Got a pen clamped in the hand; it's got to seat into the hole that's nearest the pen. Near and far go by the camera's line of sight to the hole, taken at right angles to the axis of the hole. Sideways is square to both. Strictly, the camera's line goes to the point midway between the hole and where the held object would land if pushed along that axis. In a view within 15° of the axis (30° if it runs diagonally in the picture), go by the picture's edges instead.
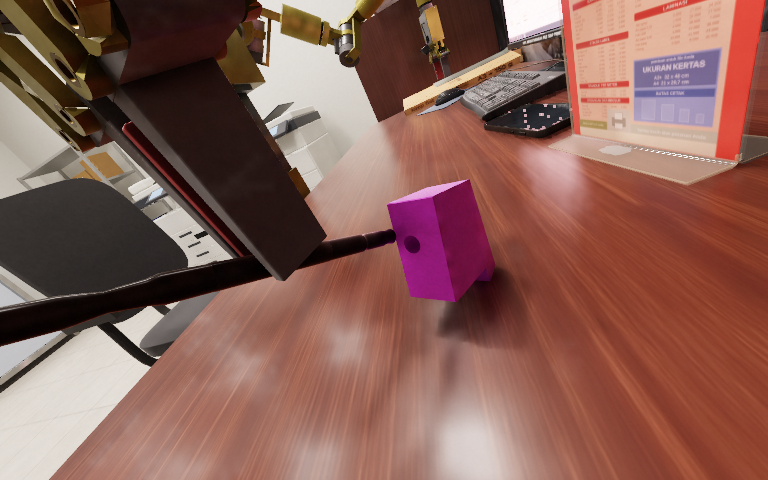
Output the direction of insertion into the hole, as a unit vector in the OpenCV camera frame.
[0.61, -0.34, 0.71]
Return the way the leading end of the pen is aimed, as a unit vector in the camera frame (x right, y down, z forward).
[0.64, -0.16, 0.75]
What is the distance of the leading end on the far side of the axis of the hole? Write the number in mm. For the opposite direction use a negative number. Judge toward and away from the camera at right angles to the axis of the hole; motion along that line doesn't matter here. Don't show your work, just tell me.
+6.5
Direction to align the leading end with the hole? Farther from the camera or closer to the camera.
closer
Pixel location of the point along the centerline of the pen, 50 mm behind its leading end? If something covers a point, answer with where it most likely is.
(315, 253)
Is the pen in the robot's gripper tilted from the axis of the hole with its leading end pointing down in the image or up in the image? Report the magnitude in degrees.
down, 10°
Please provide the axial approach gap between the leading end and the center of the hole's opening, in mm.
3.4 mm
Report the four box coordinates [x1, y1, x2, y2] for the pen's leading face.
[385, 228, 397, 243]
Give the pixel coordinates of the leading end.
(391, 236)
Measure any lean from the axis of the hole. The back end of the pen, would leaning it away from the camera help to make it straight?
Yes
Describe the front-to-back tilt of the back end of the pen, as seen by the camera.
Leaning toward the camera
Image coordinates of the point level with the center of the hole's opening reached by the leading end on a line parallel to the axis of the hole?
(395, 234)
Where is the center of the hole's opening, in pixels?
(411, 244)
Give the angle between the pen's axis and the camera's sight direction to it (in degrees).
39°
